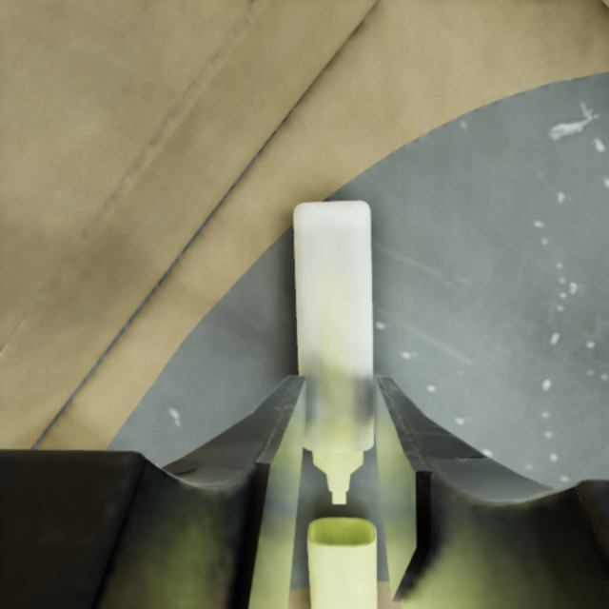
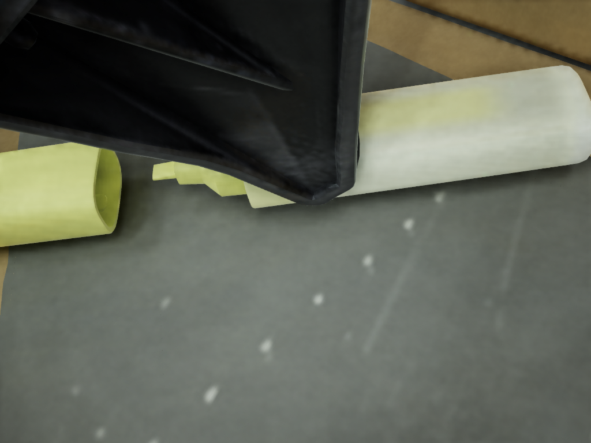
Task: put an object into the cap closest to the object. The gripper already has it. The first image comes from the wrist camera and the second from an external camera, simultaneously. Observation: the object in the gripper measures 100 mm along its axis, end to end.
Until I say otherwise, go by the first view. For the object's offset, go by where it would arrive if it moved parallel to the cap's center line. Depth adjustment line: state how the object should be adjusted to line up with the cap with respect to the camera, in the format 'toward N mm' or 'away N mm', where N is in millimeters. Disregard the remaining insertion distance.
away 1.6 mm

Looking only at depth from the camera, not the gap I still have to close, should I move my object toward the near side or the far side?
Toward the far side.
